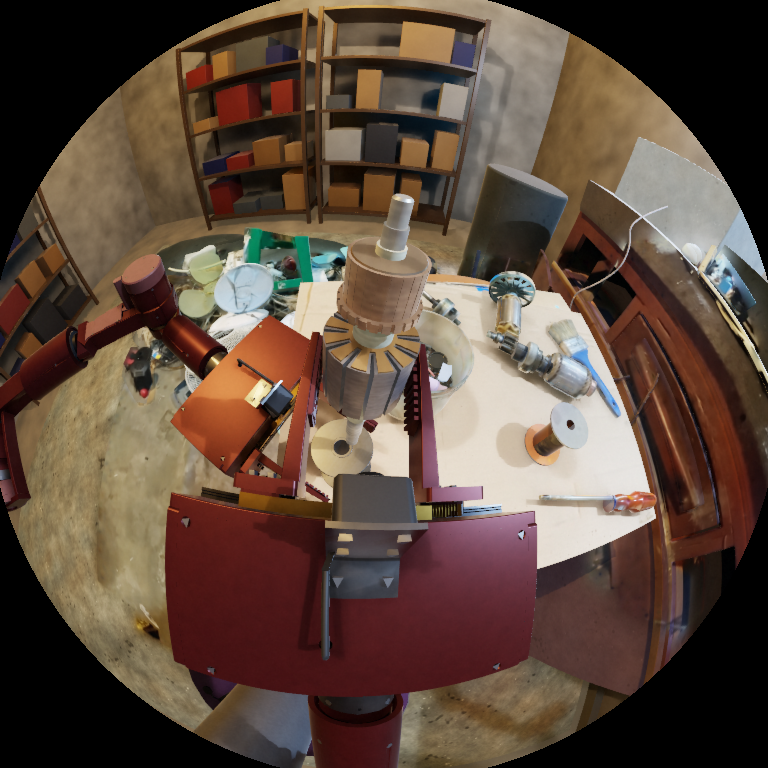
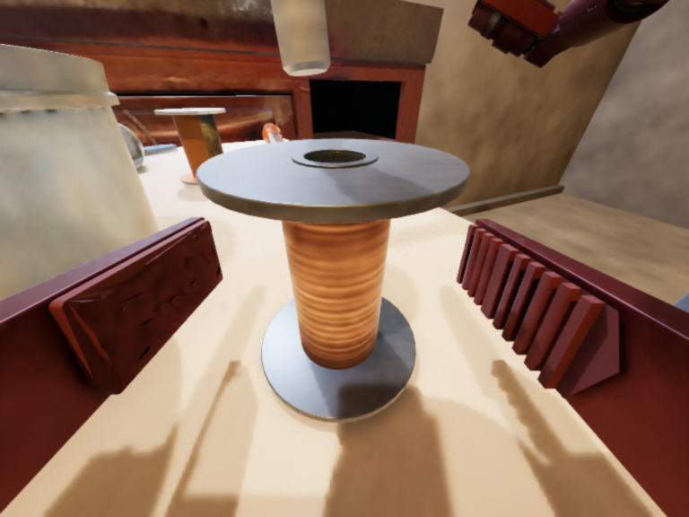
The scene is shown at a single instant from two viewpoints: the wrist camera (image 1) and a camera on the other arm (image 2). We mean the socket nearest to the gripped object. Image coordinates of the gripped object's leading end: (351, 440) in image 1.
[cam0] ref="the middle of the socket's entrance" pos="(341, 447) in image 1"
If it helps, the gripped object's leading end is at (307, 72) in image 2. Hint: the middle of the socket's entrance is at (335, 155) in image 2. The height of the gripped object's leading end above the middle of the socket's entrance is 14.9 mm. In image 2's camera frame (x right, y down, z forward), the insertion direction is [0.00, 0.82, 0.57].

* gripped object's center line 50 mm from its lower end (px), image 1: (357, 410)
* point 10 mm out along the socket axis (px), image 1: (341, 443)
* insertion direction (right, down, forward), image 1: [-0.08, 0.53, 0.84]
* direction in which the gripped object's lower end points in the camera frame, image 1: [-0.18, 0.57, 0.80]
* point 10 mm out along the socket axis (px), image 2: (334, 101)
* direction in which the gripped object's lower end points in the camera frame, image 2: [0.10, 0.85, 0.52]
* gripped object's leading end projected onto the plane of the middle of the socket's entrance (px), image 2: (313, 149)
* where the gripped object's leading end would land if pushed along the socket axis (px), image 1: (352, 446)

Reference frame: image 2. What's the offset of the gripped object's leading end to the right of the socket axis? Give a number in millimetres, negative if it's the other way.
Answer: -5.1

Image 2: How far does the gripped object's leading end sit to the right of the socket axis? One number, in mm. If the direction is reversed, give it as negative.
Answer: -5.1

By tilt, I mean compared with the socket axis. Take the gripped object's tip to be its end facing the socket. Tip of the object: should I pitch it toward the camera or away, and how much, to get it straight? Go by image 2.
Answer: Away, 3.9°

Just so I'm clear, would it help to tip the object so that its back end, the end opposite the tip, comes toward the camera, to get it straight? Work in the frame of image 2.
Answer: Yes

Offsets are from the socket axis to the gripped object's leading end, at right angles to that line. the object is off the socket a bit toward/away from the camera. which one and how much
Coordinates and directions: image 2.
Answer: away, 7.7 mm

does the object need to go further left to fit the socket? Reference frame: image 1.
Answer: yes
